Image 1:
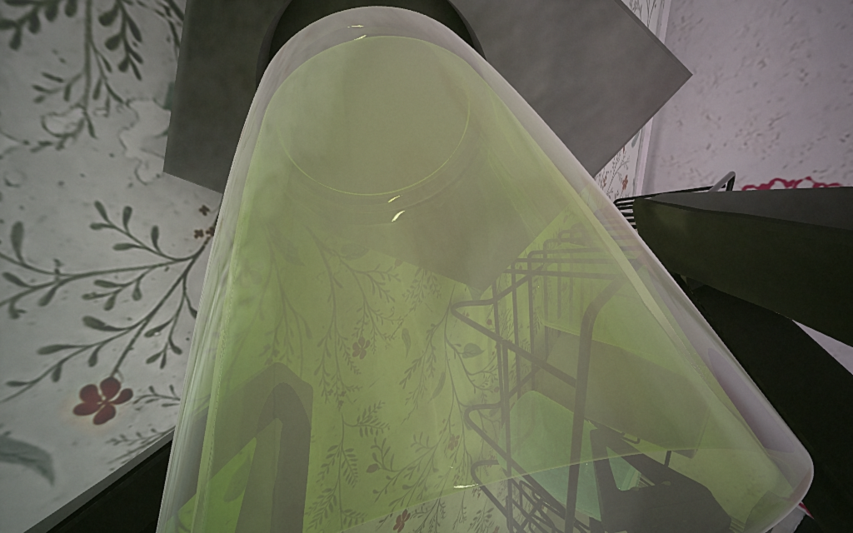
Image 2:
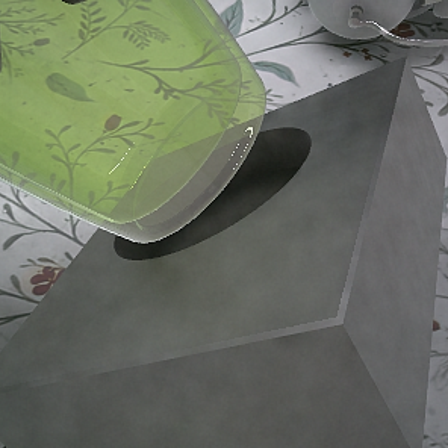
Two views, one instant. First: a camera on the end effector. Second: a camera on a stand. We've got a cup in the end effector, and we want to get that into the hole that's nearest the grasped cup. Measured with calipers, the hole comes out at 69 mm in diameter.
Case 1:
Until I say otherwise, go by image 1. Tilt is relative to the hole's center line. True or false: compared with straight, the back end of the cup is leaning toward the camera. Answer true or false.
false
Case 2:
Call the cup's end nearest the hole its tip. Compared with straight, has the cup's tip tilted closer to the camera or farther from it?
Closer to the camera.
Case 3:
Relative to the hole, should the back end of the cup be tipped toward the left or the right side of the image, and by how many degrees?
Toward the left side, 9 degrees
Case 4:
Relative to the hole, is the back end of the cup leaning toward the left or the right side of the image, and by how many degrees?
Toward the right side, 9 degrees
